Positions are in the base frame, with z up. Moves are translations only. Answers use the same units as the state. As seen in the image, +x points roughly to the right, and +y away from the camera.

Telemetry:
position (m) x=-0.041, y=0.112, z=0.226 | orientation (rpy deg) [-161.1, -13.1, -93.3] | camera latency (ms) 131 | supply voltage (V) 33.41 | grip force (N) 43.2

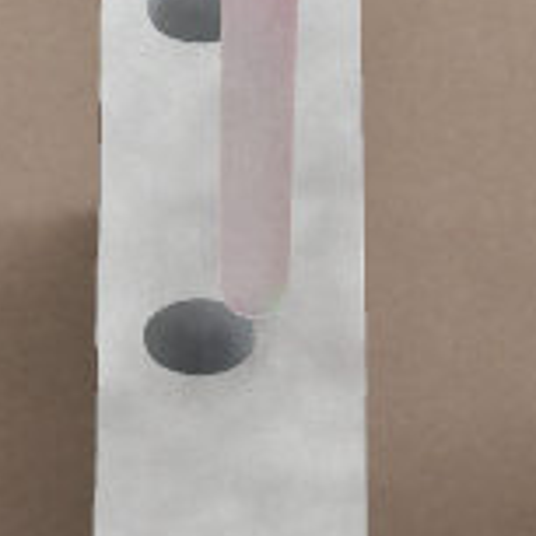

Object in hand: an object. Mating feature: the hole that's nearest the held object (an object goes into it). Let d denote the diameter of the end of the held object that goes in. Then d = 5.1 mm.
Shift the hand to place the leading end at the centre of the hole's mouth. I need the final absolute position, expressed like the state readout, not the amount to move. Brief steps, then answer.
Now at x=-0.041, y=0.112, z=0.226
Move by x=-0.004, y=0.001, z=-0.003
x: -0.041 - 0.004 = -0.045
y: 0.112 + 0.001 = 0.113
z: 0.226 - 0.003 = 0.223
Answer: x=-0.045, y=0.113, z=0.223

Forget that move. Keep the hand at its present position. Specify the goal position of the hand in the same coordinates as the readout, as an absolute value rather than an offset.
x=-0.041, y=0.112, z=0.226

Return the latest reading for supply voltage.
33.41 V
